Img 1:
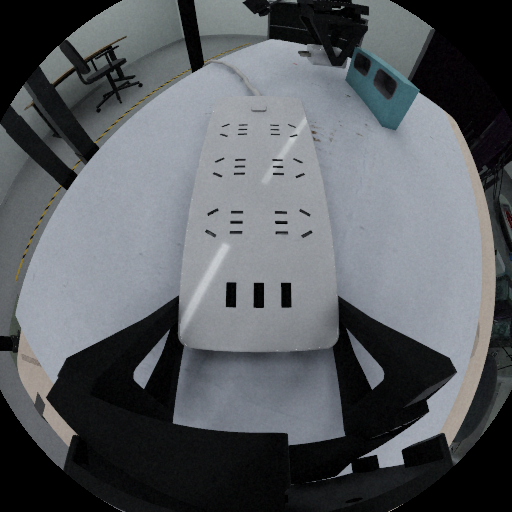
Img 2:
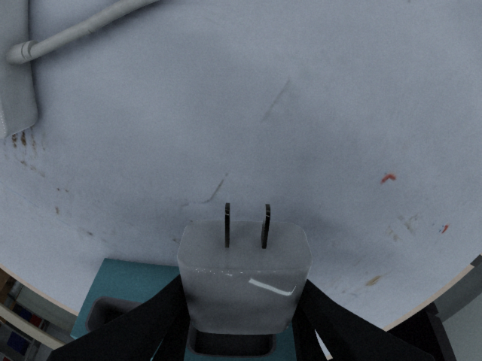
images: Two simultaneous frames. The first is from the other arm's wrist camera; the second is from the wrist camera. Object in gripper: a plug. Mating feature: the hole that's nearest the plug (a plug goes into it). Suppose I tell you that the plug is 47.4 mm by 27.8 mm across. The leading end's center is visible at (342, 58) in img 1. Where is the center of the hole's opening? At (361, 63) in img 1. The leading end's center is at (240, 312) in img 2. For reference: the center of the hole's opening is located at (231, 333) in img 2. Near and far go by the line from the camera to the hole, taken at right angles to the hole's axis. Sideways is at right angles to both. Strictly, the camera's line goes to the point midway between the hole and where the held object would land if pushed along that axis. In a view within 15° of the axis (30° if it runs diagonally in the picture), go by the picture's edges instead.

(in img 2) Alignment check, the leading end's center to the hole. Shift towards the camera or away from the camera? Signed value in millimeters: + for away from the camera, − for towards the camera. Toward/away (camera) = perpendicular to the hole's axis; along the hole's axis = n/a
0
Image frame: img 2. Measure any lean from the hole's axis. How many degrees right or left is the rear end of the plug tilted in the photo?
1.9° right.
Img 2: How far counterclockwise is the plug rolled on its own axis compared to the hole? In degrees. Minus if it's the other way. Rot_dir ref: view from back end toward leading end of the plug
+0.6
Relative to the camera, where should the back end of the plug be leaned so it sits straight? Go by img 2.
Toward the camera
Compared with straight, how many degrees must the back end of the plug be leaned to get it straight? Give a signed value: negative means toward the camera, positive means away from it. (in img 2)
-4.5°
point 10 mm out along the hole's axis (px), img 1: (355, 62)
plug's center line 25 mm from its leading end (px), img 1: (325, 55)
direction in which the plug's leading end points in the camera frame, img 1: [1.00, -0.05, -0.07]
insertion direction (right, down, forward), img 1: [1.00, -0.05, 0.01]
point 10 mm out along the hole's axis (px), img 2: (230, 327)
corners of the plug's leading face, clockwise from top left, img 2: (197, 288), (284, 291), (290, 334), (190, 332)
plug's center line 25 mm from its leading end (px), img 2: (242, 282)
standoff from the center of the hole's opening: 31 mm
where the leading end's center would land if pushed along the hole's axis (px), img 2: (240, 333)
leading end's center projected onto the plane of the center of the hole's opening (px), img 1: (360, 62)
